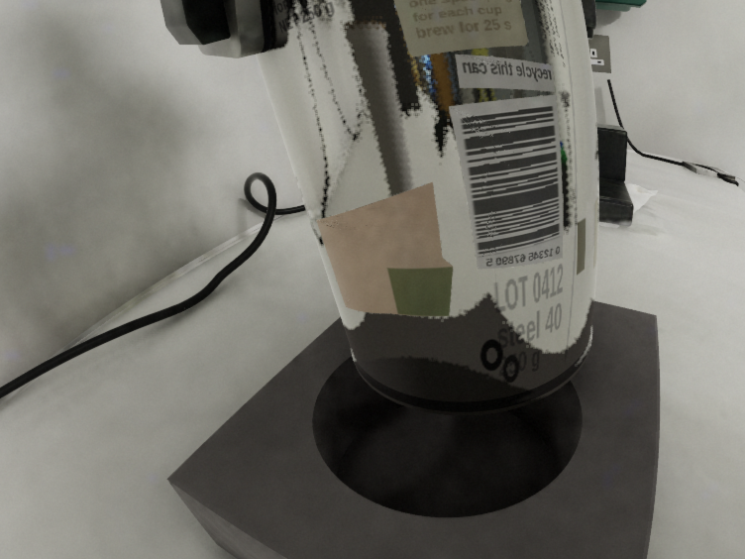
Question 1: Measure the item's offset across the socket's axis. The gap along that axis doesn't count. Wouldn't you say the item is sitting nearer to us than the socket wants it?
No
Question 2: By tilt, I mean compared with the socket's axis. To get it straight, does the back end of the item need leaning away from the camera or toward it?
Away from the camera
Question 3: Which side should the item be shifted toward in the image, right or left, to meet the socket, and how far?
Left, 7 mm
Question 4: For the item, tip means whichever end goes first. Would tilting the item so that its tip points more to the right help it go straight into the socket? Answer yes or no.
no
